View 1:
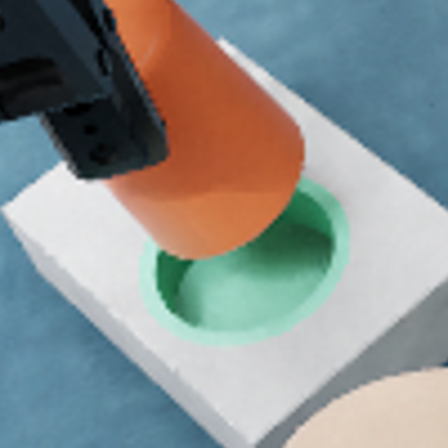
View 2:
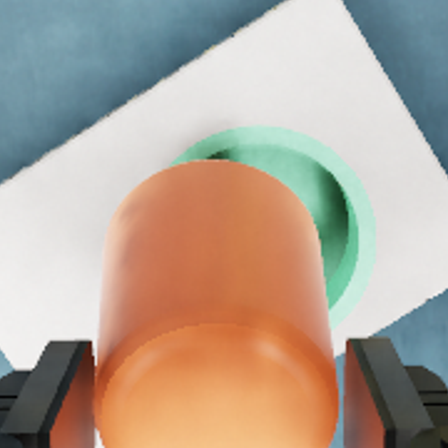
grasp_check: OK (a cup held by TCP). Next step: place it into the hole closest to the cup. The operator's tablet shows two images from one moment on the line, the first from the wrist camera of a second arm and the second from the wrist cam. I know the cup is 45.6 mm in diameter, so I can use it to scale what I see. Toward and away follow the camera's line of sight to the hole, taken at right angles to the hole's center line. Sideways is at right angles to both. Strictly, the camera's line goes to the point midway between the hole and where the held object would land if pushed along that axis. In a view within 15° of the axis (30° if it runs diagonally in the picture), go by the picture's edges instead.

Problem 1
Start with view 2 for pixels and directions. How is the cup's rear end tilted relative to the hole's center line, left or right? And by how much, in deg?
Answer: 0 deg
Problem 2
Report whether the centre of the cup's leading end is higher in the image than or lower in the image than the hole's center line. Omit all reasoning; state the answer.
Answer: higher
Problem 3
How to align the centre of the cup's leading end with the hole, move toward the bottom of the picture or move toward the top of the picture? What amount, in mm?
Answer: 1 mm down
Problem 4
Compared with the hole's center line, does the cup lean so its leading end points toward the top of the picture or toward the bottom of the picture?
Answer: up
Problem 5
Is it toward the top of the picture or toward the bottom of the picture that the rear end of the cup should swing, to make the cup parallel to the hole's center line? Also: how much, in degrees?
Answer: 15 deg up
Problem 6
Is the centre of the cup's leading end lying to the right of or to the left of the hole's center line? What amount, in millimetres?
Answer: 11 mm left
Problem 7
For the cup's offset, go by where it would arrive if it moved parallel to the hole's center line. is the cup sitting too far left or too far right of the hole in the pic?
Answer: too far left
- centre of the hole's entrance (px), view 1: (244, 255)
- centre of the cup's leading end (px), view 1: (224, 179)
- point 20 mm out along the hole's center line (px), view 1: (220, 206)
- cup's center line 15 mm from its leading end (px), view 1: (191, 145)
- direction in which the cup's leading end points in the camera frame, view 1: [0.41, 0.48, 0.77]
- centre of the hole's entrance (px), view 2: (258, 243)
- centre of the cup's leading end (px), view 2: (212, 257)
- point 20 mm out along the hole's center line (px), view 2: (262, 266)
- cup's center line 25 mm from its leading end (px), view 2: (210, 323)
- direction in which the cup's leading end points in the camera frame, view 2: [-0.03, -0.41, 0.91]
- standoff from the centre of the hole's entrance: 17 mm
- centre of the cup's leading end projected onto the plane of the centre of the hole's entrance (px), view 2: (212, 238)
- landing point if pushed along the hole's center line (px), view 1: (244, 222)
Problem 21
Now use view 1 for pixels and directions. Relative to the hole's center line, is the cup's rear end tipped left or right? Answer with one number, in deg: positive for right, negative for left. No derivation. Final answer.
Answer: -14
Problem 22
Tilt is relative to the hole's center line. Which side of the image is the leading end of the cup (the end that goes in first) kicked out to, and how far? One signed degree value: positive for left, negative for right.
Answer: -14°
